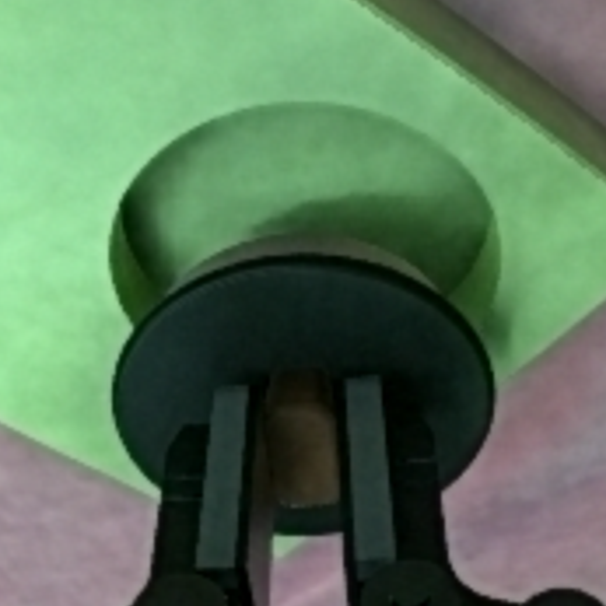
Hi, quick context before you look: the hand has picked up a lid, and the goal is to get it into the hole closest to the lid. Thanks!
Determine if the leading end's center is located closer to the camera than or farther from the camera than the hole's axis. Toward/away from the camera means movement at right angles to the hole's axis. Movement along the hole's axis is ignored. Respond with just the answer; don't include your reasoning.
farther

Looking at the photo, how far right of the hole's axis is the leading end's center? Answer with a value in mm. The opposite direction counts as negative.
0

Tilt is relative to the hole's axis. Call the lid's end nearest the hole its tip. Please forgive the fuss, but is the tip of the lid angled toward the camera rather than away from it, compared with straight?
No

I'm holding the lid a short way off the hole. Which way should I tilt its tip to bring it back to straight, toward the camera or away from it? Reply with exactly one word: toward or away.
toward
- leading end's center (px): (303, 356)
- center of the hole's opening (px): (305, 269)
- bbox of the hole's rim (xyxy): [108, 102, 501, 405]
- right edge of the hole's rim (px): (500, 273)
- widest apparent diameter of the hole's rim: 393 px
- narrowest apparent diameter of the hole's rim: 303 px
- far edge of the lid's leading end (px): (301, 462)
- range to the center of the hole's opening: 18.9 cm
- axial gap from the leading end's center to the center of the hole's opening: 3 mm
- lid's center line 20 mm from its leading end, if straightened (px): (301, 447)
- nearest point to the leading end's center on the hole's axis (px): (304, 280)
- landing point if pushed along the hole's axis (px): (303, 345)
